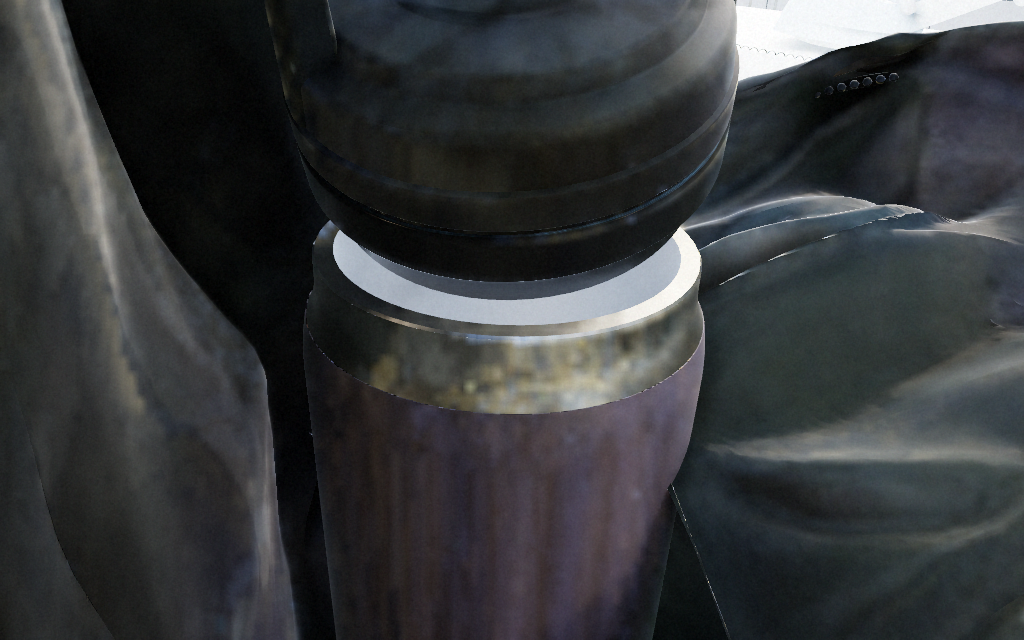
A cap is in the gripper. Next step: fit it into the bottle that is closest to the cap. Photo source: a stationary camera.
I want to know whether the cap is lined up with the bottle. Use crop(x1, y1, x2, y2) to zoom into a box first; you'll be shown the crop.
crop(210, 0, 820, 610)
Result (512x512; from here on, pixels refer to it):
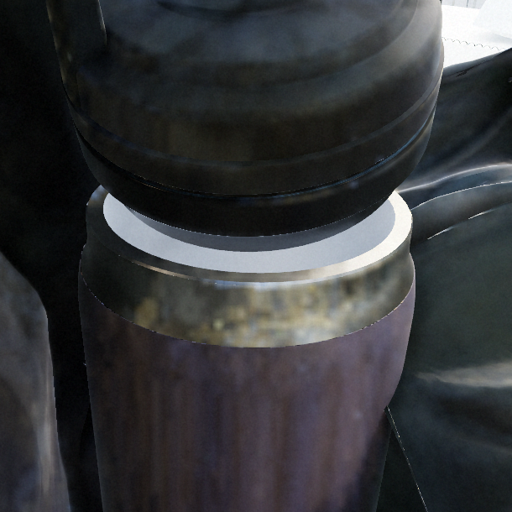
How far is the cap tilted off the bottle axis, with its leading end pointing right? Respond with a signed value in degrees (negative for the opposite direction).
4
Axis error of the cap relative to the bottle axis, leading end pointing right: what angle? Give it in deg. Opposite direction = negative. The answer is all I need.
4
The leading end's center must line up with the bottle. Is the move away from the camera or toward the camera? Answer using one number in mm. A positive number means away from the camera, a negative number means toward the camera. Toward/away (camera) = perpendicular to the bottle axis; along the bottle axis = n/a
0
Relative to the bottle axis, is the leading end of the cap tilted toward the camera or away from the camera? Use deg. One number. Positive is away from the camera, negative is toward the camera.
20
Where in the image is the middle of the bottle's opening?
(250, 201)
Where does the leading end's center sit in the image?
(255, 140)
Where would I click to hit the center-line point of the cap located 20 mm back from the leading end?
(251, 63)
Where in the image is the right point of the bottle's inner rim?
(394, 207)
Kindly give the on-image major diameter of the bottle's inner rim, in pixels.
292
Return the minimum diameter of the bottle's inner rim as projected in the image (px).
119
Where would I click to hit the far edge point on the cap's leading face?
(255, 58)
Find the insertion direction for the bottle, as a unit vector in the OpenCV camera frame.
[-0.04, 0.87, 0.49]
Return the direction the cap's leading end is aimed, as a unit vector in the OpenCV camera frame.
[0.04, 0.64, 0.76]
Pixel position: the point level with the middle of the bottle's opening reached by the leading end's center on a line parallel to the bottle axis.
(253, 201)
